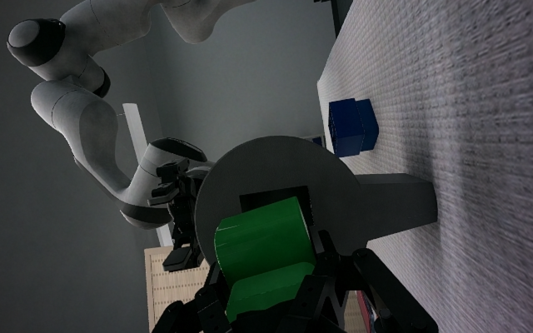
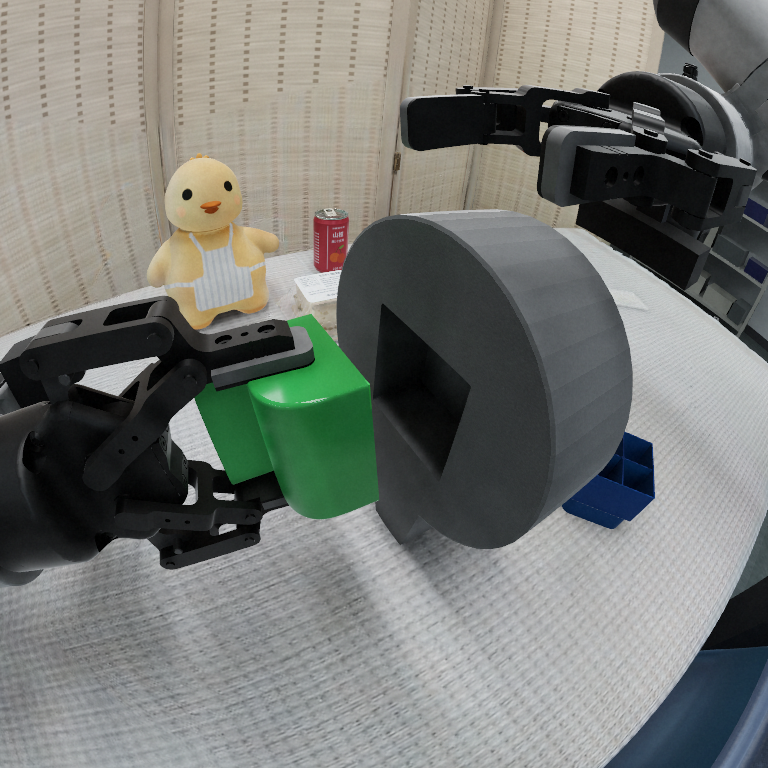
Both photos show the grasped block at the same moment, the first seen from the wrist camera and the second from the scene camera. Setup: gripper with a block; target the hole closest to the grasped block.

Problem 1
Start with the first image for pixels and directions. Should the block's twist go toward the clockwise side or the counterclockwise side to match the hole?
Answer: clockwise
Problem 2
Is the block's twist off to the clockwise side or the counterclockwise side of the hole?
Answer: counterclockwise
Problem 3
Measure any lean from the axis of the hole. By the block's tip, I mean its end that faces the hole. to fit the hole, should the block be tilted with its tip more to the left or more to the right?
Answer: right
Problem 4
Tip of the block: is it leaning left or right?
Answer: Left.
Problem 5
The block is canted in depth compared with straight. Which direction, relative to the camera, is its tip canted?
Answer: Toward the camera
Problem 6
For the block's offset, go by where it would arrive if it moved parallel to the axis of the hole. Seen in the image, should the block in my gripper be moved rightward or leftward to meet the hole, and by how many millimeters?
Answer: Rightward, 2.0 mm
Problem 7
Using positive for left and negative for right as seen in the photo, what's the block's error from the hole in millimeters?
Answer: +2.0 mm
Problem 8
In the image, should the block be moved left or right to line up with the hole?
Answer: Right
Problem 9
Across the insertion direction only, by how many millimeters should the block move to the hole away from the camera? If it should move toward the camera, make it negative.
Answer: -5.7 mm
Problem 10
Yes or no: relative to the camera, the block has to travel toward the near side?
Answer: Yes
